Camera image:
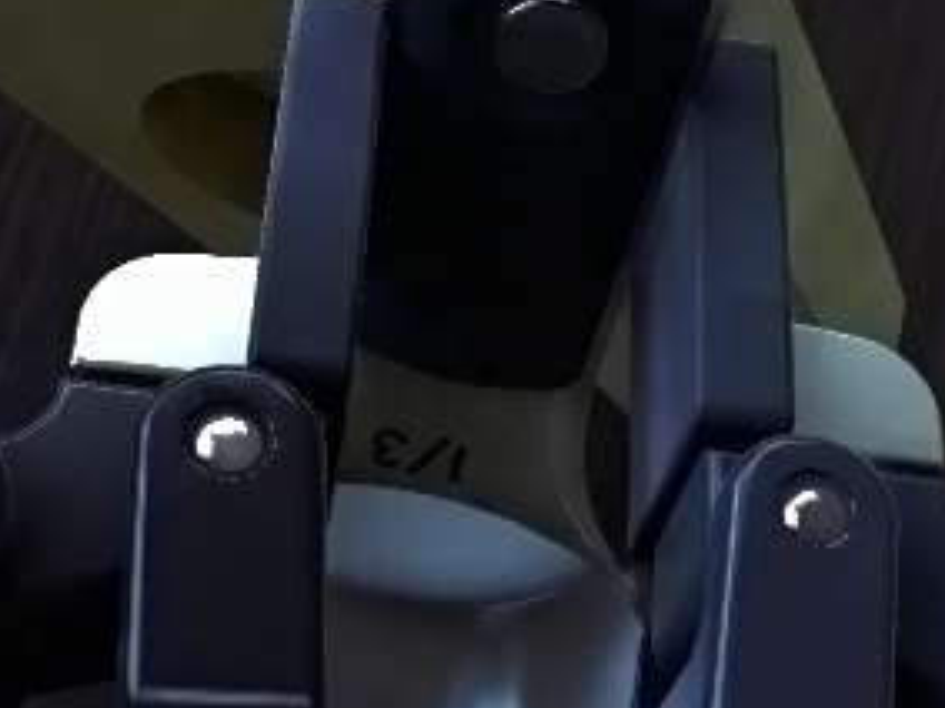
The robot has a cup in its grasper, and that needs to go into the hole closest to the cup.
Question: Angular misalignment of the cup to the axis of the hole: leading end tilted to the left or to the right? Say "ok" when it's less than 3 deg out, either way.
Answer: ok

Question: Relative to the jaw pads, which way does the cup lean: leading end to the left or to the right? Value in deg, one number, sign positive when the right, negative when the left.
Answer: 6

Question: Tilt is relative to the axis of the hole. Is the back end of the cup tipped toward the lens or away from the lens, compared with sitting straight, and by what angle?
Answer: Toward the lens, 28°

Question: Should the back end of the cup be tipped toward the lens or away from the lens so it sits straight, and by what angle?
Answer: Away from the lens, 28°

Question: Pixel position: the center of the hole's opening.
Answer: [381, 182]

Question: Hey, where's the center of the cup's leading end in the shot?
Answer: [416, 463]

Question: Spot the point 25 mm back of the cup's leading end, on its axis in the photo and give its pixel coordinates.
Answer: [383, 636]

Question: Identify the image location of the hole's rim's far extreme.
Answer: [370, 253]

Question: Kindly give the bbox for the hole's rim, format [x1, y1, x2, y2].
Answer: [138, 70, 629, 274]

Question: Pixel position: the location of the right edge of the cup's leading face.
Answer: [644, 514]

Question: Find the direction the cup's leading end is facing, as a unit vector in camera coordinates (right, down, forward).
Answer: [0.17, -0.73, 0.67]

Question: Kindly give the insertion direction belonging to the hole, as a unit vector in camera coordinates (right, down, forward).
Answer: [0.24, -0.94, 0.24]

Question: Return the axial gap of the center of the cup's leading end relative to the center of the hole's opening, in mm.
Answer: 33.6 mm

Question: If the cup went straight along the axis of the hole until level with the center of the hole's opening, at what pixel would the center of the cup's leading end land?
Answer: [479, 206]
